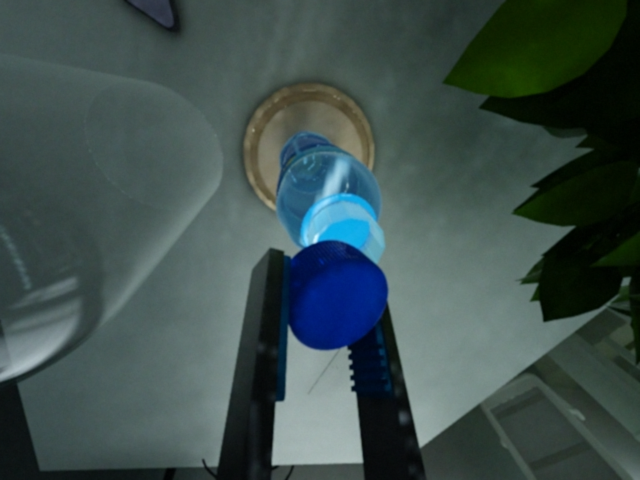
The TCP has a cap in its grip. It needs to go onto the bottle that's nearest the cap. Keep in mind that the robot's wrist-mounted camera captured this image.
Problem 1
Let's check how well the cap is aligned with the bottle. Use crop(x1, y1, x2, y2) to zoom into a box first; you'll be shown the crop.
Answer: crop(210, 150, 400, 340)
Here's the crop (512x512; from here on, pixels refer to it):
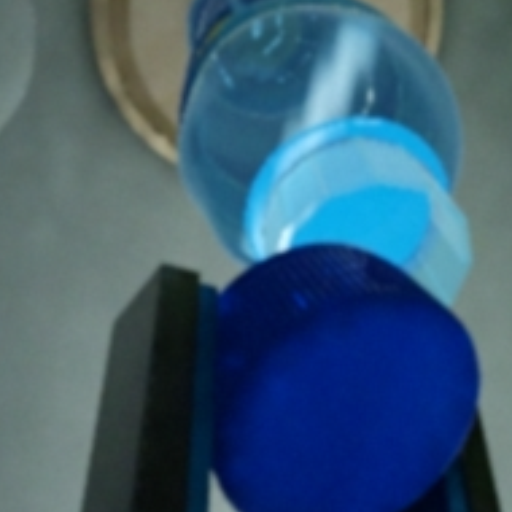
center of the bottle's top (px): (372,269)
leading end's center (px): (305,353)
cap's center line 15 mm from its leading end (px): (345,407)
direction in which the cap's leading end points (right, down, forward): [-0.37, -0.37, 0.85]
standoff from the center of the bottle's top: 1.0 cm
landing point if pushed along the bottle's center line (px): (297,317)
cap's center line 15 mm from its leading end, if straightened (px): (321,420)
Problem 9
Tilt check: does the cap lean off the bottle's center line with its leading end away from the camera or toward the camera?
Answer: away
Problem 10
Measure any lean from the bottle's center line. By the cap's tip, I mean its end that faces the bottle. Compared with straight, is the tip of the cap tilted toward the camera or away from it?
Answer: The tip is tilted 2° away from the camera.
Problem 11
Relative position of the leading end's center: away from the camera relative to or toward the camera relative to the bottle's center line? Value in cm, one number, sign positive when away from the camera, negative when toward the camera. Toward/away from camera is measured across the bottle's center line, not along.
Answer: +0.5
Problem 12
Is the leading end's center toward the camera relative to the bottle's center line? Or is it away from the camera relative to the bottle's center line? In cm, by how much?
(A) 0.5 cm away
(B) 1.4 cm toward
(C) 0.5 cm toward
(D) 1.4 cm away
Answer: A
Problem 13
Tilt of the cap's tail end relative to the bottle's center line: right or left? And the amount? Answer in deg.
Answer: 15 deg right
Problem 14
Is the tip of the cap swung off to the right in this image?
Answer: No.
